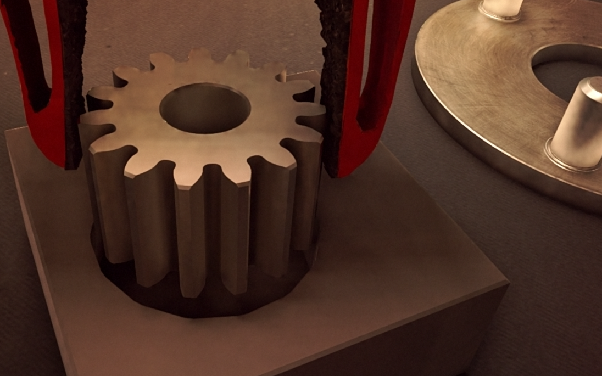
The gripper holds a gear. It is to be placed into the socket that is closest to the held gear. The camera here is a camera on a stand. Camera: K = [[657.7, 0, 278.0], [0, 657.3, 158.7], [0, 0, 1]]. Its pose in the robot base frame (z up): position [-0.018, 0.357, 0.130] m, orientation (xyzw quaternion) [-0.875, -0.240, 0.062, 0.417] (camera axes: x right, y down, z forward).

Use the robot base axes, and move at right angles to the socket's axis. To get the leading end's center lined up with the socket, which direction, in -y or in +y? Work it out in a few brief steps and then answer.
Move right ≈ 0.1 mm, along [0.85, 0.52, 0.00]
Move away from the camera ≈ 2.3 mm, along [-0.52, 0.85, 0.00]
y: 0.1 × 0.52 + 2.3 × 0.85 = 2.0 mm
Final answer: +y

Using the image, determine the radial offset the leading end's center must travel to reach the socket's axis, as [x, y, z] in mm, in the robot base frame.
[-1.1, 2.0, 0.0]

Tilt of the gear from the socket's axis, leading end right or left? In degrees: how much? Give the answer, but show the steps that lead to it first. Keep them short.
Leading end at (207, 214)
20 mm back along its center line: (205, 131)
If it were straight, that would be at (210, 134)
The difference has a component of 4.2 px left
At about 5.71 px/mm, that's 4.2 / 5.71 = 0.7 mm
Its top leans asin(0.7 / 20) = 2° that way, so its leading end points right
Final answer: 2° right

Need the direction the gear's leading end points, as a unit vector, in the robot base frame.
[0.05, -0.01, -1.00]

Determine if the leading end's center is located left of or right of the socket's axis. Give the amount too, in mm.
0.1 mm left

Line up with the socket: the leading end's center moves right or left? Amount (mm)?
0.1 mm right

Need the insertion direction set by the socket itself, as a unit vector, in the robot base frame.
[0.00, 0.00, -1.00]

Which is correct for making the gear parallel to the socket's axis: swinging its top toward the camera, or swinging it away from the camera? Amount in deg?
2° toward

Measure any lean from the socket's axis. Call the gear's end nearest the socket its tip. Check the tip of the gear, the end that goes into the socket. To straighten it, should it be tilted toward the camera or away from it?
Away from it

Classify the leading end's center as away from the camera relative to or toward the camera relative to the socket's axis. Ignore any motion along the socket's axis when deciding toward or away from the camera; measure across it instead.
toward

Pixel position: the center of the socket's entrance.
(207, 224)

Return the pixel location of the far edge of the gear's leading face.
(209, 147)

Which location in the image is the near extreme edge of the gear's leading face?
(204, 300)

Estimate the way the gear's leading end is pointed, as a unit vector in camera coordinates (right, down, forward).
[-0.05, 0.78, 0.62]

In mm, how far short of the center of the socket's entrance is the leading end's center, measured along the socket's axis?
5.2 mm

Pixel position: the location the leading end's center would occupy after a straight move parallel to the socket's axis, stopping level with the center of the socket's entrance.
(206, 232)
